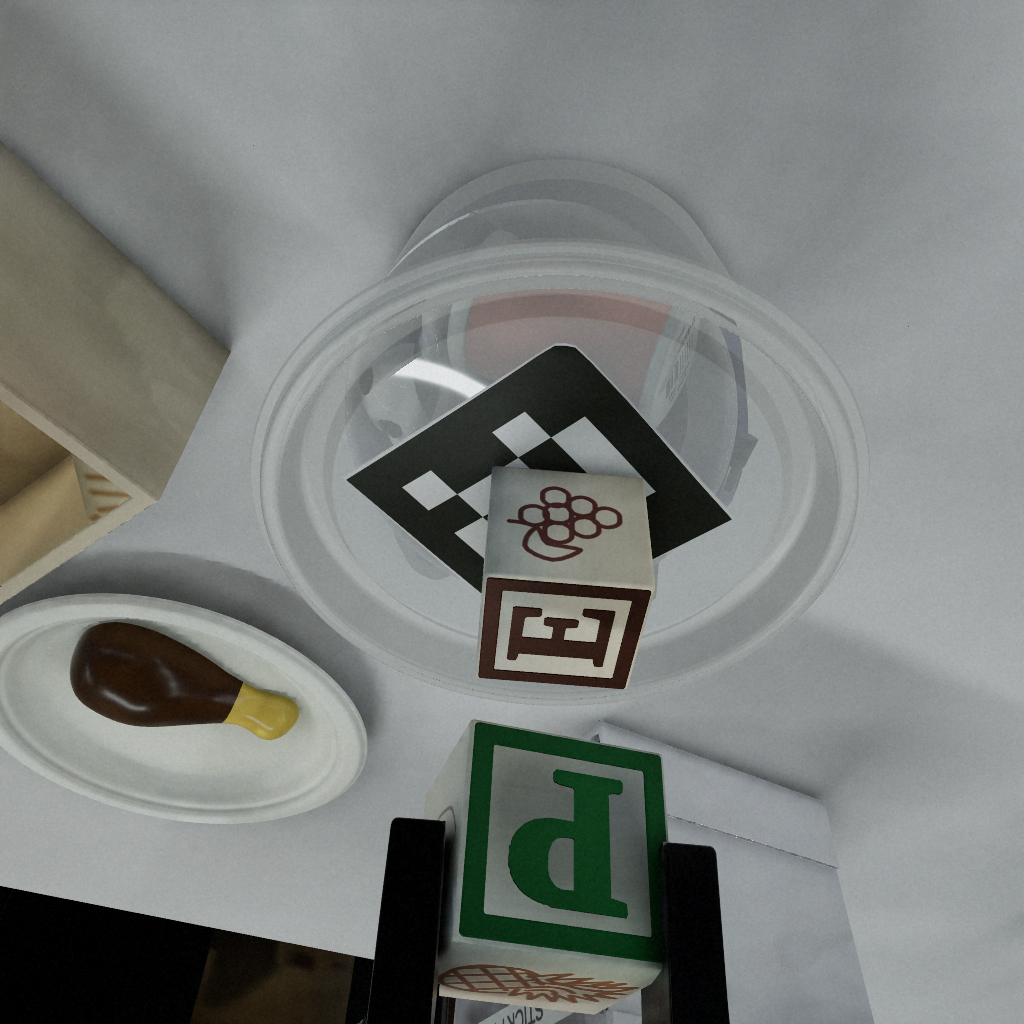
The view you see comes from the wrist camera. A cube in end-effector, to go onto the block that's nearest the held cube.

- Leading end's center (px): (538, 774)
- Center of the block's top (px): (560, 637)
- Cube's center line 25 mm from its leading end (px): (533, 946)
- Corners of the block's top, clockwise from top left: (482, 574), (657, 589), (628, 692), (473, 680)
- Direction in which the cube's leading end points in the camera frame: [0.05, -0.76, 0.64]
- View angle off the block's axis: 51 degrees
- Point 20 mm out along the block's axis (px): (560, 732)
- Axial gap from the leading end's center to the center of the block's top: 28.9 mm
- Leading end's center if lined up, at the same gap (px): (560, 781)
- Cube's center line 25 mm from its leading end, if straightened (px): (534, 939)
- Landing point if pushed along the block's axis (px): (540, 630)

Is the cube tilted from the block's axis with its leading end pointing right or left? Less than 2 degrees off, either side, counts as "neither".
neither

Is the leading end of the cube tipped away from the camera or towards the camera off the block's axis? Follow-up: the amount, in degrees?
Towards, 7 degrees

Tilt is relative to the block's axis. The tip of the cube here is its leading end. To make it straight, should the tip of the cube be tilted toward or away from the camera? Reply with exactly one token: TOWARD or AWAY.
AWAY

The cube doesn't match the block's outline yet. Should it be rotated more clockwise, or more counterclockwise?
It should be rotated more counterclockwise.

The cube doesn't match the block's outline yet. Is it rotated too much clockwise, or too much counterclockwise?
It's rotated too much clockwise.

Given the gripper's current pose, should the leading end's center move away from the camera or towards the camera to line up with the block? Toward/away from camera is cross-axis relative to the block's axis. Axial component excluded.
Away

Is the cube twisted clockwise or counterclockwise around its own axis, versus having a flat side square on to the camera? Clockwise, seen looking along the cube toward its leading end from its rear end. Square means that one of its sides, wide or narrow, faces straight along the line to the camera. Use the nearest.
Clockwise
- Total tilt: 7 degrees
